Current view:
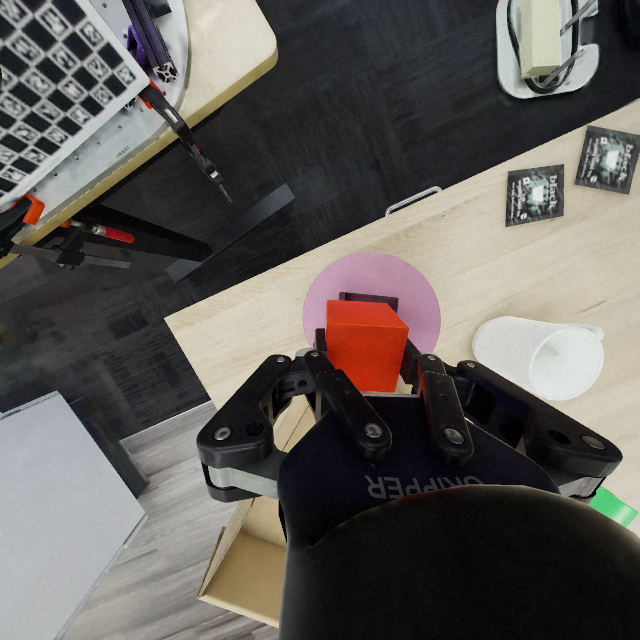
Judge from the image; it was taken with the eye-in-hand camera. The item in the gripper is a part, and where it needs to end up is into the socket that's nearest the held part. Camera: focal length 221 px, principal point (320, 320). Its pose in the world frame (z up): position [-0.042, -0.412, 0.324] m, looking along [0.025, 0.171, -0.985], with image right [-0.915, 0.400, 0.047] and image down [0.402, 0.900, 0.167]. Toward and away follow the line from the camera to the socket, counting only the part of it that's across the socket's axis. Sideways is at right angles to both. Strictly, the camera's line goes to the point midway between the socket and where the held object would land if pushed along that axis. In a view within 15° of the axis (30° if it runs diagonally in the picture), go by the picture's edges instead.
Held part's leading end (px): (353, 328)
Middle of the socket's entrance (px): (364, 322)
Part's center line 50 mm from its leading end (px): (362, 359)
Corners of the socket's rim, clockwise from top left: (339, 291), (399, 297), (390, 354), (334, 344)
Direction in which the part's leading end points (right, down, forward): [0.03, -0.37, 0.93]
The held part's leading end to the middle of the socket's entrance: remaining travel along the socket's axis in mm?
Hard to tell from this far: probably 4 to 26 mm. A closer look would settle it.
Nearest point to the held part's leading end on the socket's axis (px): (362, 326)
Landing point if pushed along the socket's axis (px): (356, 324)
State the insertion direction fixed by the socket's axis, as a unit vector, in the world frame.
[-0.36, 0.08, -0.93]
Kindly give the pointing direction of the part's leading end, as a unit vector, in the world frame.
[-0.15, -0.16, -0.97]
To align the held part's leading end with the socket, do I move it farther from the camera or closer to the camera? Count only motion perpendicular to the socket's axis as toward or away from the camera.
Closer
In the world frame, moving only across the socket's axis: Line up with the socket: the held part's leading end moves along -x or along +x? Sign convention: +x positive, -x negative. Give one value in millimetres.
-7.3
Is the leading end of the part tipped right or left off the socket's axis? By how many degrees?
Left, 19°
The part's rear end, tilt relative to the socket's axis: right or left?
Right
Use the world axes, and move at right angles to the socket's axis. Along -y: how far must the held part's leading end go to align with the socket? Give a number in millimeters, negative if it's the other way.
-0.9
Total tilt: 19°
